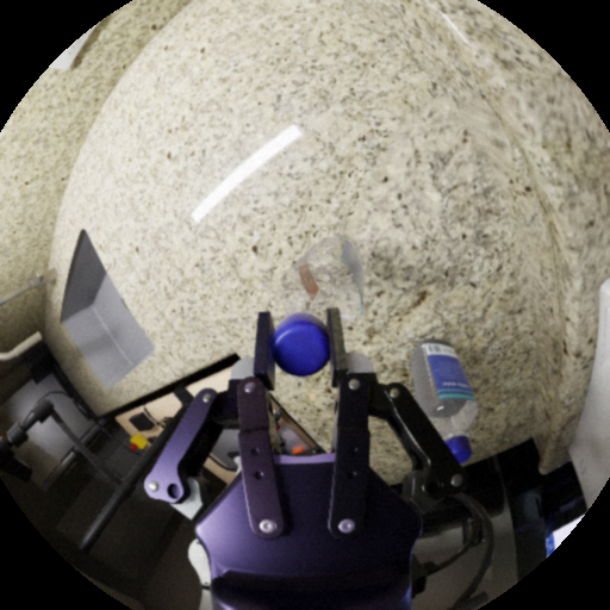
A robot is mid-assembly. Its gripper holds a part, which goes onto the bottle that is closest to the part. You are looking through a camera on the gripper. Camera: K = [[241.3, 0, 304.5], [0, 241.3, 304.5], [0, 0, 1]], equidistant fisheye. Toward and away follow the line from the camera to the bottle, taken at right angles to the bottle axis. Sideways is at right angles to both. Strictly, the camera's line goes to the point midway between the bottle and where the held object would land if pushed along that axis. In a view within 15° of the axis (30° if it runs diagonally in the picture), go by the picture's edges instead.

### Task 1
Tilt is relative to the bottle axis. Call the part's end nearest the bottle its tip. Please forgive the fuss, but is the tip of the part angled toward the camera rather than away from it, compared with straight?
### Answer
No
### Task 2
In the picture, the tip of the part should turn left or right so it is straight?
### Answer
right
